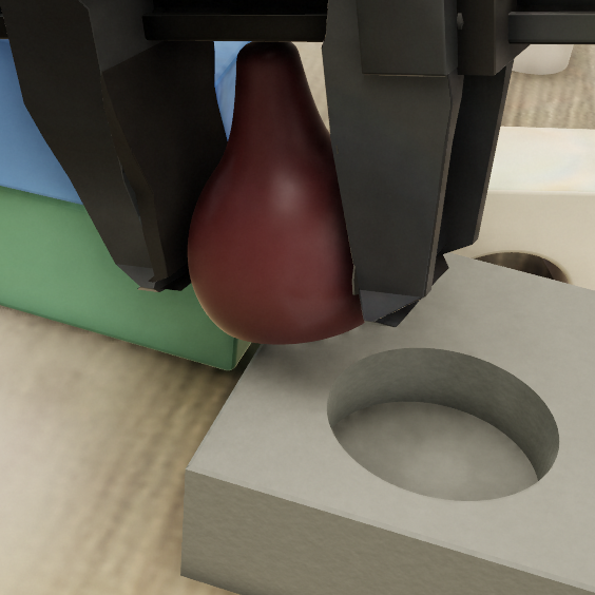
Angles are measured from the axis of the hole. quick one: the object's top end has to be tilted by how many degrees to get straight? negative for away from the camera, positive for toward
+7°

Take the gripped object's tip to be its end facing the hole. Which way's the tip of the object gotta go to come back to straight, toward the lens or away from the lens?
Away

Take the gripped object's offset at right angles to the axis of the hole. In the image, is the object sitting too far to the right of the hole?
No

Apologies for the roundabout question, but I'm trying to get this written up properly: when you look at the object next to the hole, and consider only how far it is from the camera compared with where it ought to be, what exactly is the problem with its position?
It's too far from the camera

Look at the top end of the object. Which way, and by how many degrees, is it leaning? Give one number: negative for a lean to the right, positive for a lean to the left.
+14°

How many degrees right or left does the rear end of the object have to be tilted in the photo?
14° right.

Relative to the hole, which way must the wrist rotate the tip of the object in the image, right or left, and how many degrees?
Left, 14 degrees
